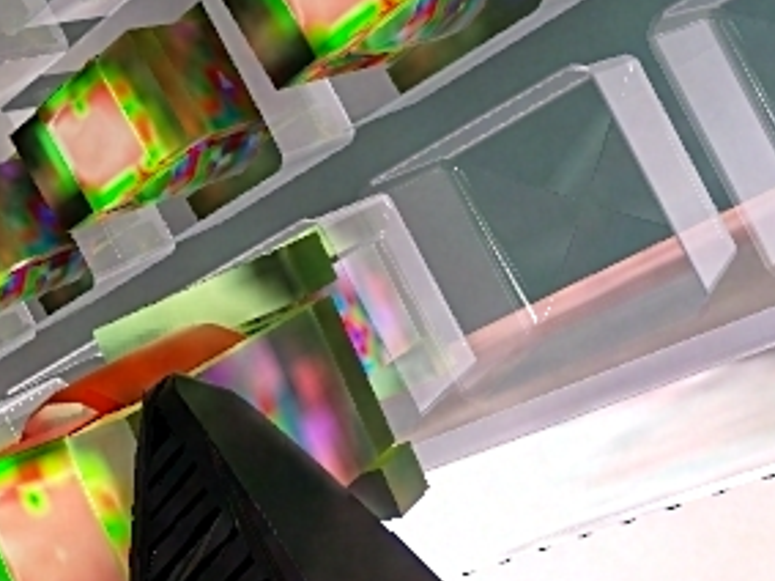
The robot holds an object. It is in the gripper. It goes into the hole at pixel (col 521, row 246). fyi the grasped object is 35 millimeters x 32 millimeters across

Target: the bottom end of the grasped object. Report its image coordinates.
[288, 384]
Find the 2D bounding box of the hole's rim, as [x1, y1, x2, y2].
[352, 55, 718, 410]
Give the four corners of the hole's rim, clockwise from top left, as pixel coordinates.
[352, 189], [582, 55], [718, 312], [469, 410]
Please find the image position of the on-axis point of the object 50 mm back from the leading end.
[64, 538]
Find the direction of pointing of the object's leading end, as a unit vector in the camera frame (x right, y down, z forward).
[0.55, -0.31, 0.77]
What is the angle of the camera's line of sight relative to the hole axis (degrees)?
21°
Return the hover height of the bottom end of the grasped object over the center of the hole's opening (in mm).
40.5 mm
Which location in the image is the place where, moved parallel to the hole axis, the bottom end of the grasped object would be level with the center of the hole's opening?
[405, 305]
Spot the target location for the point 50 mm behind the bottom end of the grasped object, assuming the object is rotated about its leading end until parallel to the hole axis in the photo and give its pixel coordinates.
[59, 538]
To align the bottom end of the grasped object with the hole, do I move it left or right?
Right
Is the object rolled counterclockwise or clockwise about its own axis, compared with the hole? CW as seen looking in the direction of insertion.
Clockwise
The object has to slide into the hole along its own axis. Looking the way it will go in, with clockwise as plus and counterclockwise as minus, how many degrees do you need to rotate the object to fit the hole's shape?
-5°
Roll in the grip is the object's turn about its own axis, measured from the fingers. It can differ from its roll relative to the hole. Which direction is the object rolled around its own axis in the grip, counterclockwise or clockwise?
Clockwise
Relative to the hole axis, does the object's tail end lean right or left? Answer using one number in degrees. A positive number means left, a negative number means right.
-1
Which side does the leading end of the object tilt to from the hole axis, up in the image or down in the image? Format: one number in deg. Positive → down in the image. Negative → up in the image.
0
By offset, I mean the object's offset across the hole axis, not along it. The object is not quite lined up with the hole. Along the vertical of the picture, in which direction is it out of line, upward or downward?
Downward
